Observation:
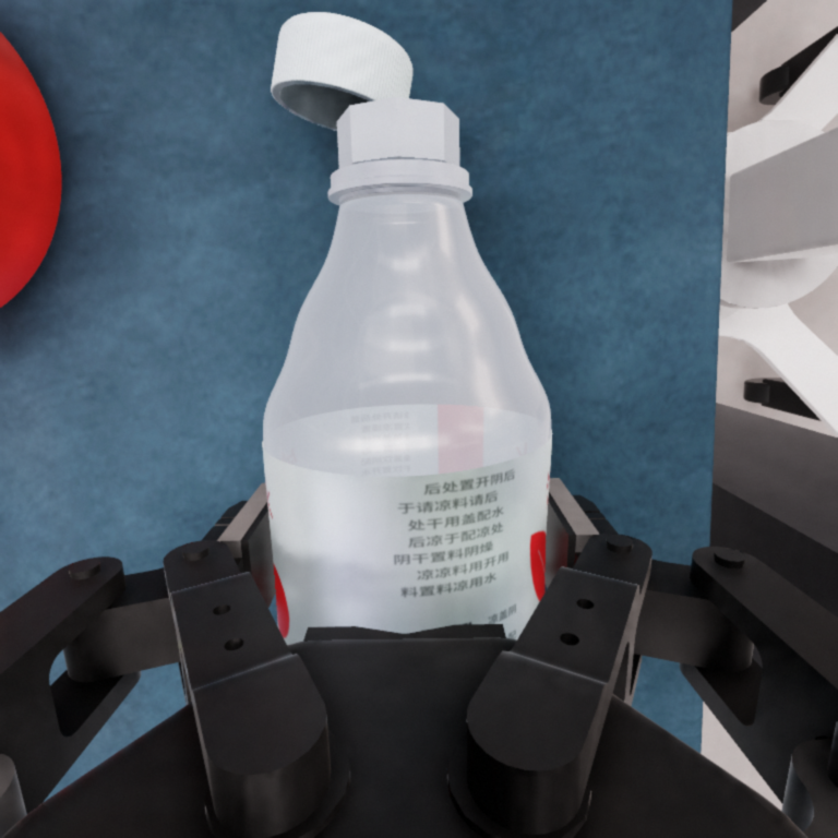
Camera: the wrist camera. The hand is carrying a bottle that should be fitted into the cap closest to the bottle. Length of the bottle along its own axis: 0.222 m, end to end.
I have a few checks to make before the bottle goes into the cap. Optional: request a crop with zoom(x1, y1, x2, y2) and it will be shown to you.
zoom(150, 30, 650, 530)
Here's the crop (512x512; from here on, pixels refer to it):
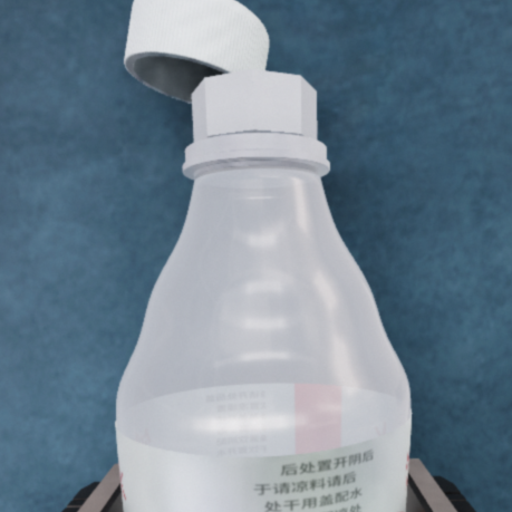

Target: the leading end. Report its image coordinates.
[254, 92]

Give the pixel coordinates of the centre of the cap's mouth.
[193, 84]

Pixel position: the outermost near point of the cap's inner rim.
[193, 61]

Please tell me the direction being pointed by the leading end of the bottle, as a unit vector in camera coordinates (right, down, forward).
[-0.02, -0.98, -0.21]

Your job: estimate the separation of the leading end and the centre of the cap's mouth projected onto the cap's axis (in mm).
3.0 mm

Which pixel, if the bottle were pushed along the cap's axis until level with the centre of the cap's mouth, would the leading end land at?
[256, 77]

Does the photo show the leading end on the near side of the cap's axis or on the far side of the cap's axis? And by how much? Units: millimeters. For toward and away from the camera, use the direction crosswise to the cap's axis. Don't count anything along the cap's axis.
near side, 15.2 mm

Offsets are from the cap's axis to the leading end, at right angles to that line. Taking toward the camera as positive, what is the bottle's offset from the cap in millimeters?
15.2 mm

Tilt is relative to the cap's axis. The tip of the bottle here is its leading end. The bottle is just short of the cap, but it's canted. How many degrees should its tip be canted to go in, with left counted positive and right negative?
-13°

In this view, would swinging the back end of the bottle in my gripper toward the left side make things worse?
No
